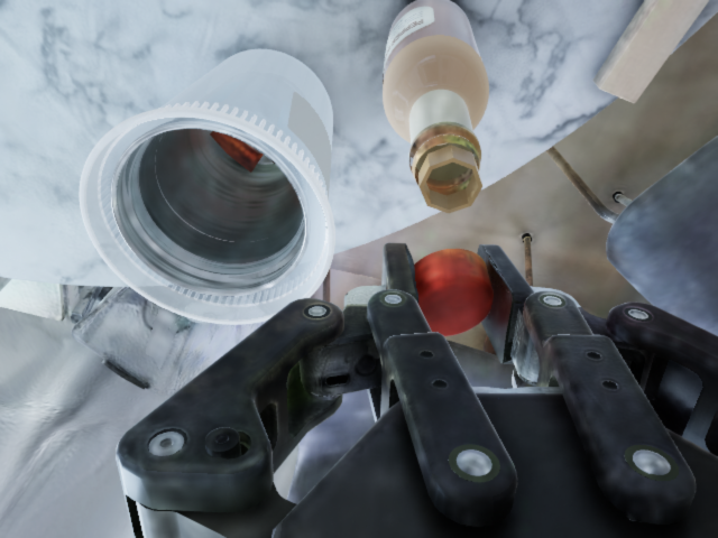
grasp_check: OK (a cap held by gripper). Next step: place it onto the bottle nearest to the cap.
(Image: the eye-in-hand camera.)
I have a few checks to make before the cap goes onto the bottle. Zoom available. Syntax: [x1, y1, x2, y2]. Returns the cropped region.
[320, 140, 550, 370]
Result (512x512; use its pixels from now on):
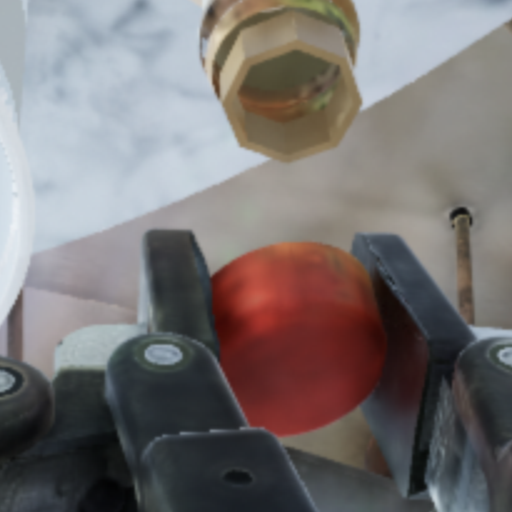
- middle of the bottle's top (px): (292, 103)
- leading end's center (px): (280, 310)
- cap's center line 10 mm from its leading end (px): (293, 359)
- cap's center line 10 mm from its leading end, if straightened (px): (285, 358)
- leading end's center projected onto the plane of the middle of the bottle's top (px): (266, 186)
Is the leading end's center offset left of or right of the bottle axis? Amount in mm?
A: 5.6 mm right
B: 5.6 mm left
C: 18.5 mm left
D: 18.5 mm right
B
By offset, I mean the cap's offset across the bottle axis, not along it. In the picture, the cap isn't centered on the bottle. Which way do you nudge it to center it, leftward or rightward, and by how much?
Rightward, 5.6 mm
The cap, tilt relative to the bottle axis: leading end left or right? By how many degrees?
5.9 deg left
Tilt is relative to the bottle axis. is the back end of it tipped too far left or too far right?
right
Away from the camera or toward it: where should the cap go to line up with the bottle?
Toward it
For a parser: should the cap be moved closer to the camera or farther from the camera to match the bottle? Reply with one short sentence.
It should be moved closer to the camera.
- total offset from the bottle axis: 15.3 mm
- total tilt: 6.1 deg
